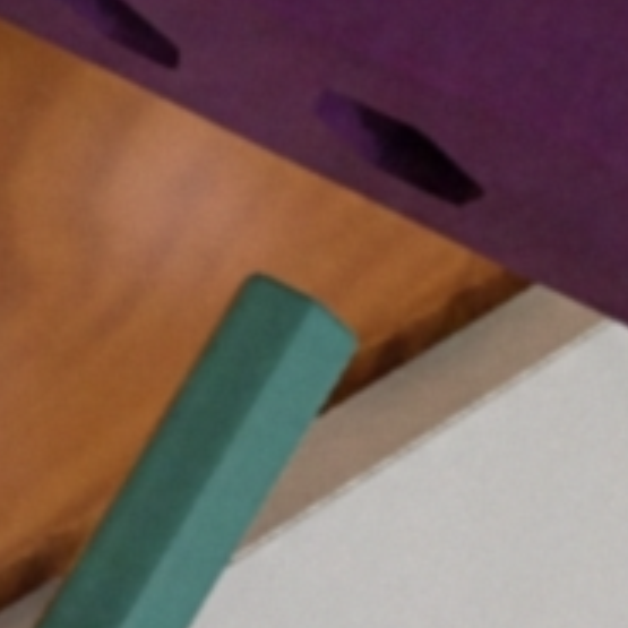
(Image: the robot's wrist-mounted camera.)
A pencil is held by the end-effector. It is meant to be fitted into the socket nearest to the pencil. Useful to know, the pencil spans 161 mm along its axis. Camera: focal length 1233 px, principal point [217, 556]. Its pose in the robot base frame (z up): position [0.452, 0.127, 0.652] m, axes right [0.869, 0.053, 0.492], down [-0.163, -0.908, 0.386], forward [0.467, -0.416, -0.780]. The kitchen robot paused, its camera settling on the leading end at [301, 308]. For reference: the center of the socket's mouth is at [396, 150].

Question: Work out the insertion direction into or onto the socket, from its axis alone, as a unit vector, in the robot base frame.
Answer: [0.53, 0.85, 0.00]

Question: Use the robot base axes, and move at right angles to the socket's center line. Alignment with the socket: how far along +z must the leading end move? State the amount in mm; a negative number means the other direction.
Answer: -2

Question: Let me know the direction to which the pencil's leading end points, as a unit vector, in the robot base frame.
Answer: [0.60, 0.79, -0.10]

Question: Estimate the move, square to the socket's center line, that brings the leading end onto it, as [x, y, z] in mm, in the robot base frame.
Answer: [1.5, -1.0, -2.3]

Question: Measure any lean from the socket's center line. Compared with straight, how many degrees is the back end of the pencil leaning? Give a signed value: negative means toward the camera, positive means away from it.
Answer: -7.5°

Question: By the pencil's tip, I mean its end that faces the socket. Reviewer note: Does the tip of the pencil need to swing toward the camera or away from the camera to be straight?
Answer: The tip needs to swing 7.5° toward the camera.

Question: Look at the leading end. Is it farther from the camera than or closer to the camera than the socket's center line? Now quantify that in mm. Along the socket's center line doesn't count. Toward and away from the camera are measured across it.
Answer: 3 mm closer

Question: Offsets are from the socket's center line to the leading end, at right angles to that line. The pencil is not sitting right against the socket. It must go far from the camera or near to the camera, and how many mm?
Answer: Far from the camera, by 3 mm.
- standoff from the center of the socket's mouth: 12 mm
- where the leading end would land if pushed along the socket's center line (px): [400, 139]
